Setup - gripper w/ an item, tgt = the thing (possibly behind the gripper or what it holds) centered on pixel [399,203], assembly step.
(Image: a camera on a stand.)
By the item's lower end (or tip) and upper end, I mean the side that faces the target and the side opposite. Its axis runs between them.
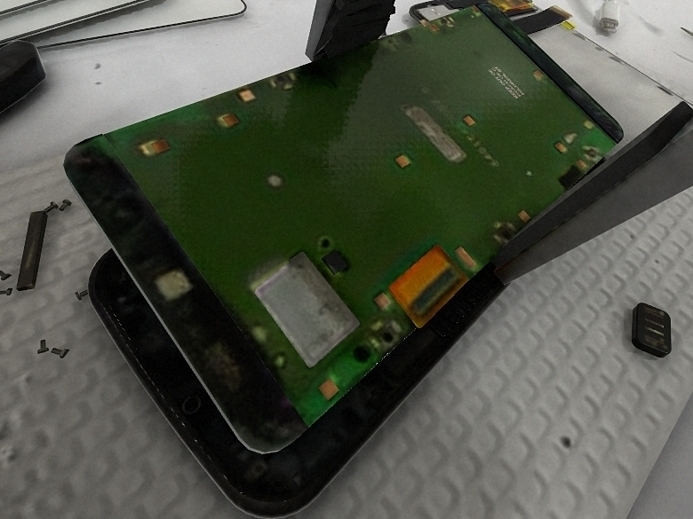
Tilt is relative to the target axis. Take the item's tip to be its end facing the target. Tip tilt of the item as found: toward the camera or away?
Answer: As found, the tip is tilted 8° away from the camera.
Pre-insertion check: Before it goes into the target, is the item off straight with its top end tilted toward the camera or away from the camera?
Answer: Its top end is tilted 8° toward the camera.
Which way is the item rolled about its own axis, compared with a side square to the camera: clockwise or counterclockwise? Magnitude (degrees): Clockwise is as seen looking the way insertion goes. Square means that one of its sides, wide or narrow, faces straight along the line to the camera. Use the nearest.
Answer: 20° clockwise
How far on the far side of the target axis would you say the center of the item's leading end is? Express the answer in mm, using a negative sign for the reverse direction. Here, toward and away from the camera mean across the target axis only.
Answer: 2.5
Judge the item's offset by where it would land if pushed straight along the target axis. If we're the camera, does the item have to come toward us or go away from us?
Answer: toward us
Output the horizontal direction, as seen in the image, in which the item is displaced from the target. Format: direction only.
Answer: right
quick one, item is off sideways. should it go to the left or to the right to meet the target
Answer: to the left
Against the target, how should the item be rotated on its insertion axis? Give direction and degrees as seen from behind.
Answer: Anticlockwise 2°
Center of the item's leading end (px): (416, 148)
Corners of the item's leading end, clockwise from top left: (55, 163), (484, 8), (620, 140), (259, 471)
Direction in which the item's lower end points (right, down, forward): [-0.34, 0.53, 0.78]
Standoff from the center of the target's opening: 18.7 mm
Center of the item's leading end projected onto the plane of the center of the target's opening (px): (405, 198)
